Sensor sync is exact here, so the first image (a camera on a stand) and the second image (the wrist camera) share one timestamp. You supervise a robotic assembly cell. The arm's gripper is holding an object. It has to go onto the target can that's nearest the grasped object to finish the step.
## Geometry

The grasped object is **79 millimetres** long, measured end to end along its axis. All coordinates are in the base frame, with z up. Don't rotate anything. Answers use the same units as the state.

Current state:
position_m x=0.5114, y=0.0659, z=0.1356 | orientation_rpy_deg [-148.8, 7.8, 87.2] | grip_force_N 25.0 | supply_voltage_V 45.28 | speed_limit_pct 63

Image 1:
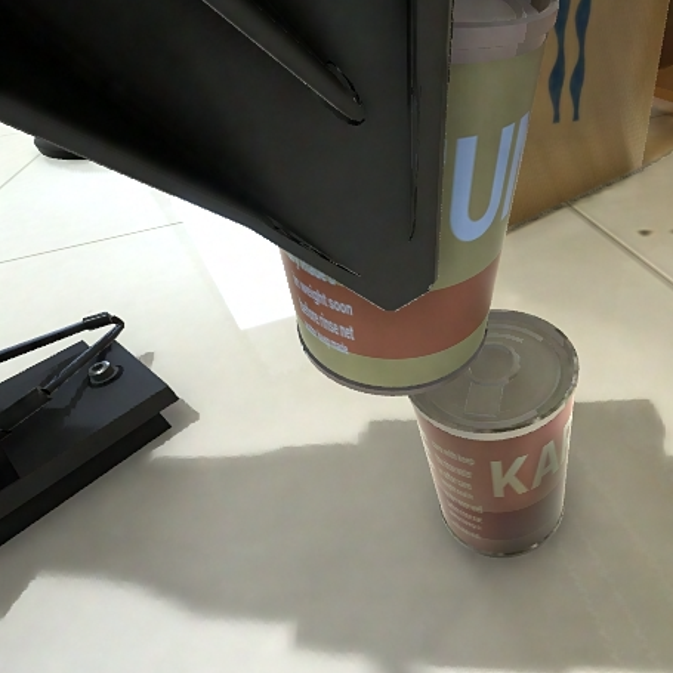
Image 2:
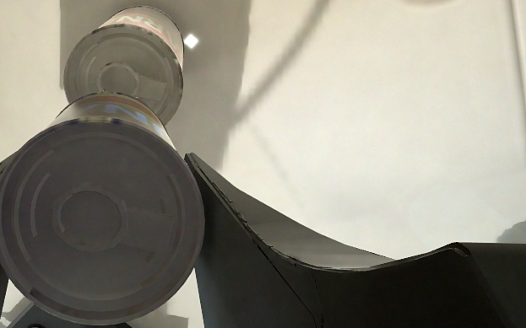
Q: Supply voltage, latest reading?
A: 45.28 V
